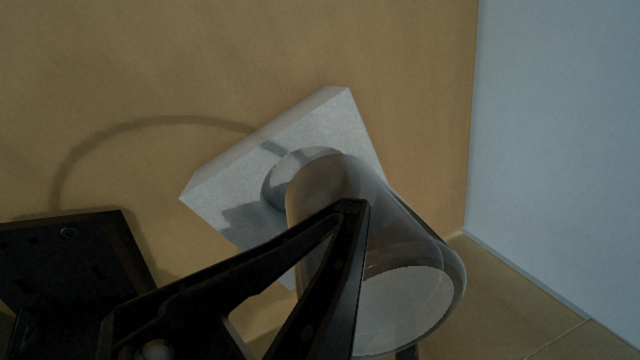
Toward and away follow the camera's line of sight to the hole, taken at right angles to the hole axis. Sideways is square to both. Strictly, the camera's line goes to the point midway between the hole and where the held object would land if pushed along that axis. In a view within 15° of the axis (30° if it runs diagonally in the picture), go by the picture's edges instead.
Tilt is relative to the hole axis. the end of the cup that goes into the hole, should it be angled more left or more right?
left

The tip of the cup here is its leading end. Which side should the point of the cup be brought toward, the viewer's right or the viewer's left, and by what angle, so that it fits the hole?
The viewer's left, 5.4°

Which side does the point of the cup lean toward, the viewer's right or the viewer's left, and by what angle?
The viewer's right, 5.4°

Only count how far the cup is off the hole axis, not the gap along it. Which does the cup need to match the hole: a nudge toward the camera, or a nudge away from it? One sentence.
It needs a nudge toward the camera.

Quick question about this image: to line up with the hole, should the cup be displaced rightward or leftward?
It should be displaced leftward.

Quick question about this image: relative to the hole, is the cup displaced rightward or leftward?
It's displaced rightward.
